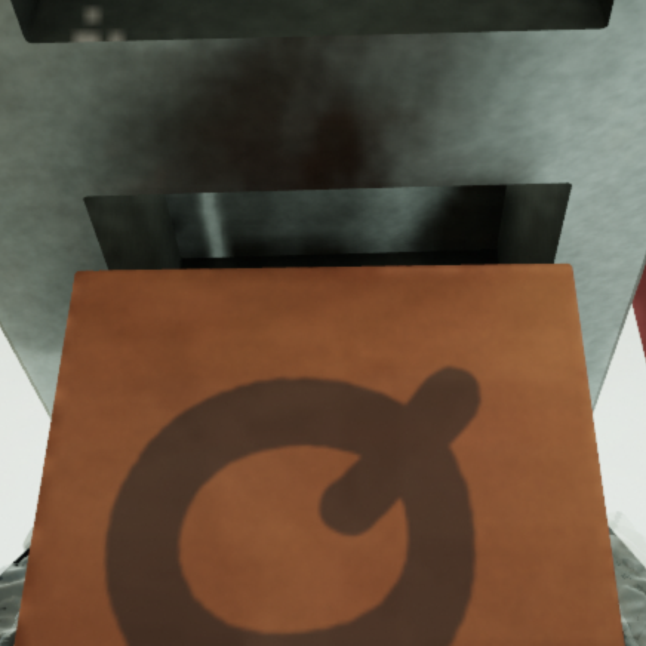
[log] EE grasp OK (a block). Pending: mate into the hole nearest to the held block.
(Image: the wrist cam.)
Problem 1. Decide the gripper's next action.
Swing the block's rear end 7° toward the viewer, pivoting on its leading end. Then slide it straight in.
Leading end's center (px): (334, 363)
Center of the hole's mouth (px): (336, 321)
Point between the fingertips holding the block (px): (331, 554)
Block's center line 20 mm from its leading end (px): (333, 529)
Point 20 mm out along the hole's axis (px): (338, 470)
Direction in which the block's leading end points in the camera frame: [-0.02, -0.85, 0.53]
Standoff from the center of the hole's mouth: 6.2 mm
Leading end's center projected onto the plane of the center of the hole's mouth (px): (334, 319)
